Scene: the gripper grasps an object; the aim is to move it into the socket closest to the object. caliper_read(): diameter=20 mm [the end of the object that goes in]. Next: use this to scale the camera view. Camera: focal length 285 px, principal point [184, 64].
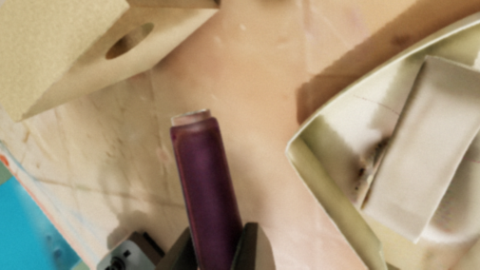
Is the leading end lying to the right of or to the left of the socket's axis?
right
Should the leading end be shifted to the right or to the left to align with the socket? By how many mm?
2.0 mm left
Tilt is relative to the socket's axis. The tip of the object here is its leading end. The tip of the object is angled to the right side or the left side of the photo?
It is angled to the right side.
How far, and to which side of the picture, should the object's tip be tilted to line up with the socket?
24° to the left
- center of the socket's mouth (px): [130, 41]
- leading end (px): [190, 113]
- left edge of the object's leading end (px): [170, 117]
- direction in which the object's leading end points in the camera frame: [-0.22, -0.97, 0.10]
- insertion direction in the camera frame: [-0.60, -0.79, 0.08]
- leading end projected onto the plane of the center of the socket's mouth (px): [134, 38]
